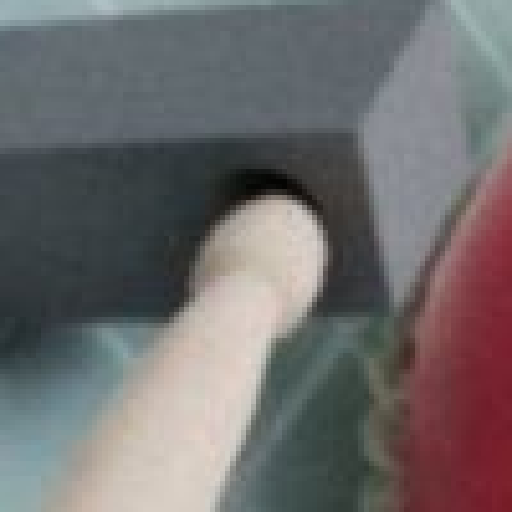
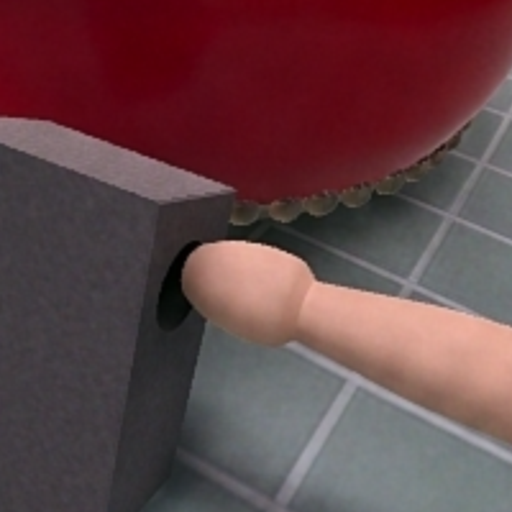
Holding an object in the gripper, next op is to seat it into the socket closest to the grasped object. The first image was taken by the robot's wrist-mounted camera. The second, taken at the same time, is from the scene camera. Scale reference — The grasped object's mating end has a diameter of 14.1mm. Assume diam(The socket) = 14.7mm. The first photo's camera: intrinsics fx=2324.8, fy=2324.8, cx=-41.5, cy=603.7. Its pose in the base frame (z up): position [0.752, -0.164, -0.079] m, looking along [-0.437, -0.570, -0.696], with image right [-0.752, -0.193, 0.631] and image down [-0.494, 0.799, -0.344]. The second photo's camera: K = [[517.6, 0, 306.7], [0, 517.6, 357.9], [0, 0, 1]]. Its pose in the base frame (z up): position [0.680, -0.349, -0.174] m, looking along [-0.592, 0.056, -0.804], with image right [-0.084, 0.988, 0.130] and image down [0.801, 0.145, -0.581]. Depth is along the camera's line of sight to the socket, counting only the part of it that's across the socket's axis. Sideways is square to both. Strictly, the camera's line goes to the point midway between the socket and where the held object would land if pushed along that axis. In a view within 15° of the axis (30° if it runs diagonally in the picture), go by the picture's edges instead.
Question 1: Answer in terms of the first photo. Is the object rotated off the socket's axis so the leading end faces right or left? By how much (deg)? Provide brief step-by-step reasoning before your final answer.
Leading end at (286, 221)
50 mm back along its center line: (149, 471)
If it were straight, that would be at (139, 469)
The difference has a component of 9.1 px right
At about 9.65 px/mm, that's 9.1 / 9.65 = 0.9 mm
Its back end leans asin(0.9 / 50) = 1° that way, so its leading end points left
Final answer: Left, 1°

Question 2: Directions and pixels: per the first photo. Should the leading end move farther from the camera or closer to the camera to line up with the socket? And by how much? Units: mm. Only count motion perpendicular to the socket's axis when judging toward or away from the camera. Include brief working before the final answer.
The first photo: leading end at (286, 221), socket at (262, 223)
The second photo: leading end at (189, 269), socket at (182, 287)
Let g be the gap along the axis, d the offset away from the first photo's camera, and s the offset to the right in the first photo
s ≈ 2.3 mm
In the first photo it looks -1.6 mm out along the axis: 0.59 g + 0.81 d - 0.01 s = -1.6
In the second photo it looks 0.0 mm out along the axis: 0.93 g + 0.36 d + 0.1 s = 0.0
Solving: g = 0.7 mm, d = -2.5 mm
Final answer: Farther, 2.5 mm
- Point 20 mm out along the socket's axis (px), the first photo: (207, 314)
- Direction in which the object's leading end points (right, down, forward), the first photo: [0.38, -0.63, 0.68]
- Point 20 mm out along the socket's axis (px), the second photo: (304, 334)
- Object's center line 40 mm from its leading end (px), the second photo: (448, 363)
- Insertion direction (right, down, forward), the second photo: [-0.92, -0.37, 0.12]
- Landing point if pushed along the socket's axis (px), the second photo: (185, 267)
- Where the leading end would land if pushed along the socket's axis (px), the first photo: (288, 218)

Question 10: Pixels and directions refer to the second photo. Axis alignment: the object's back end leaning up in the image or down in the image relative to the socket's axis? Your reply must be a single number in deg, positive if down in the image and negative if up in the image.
-1
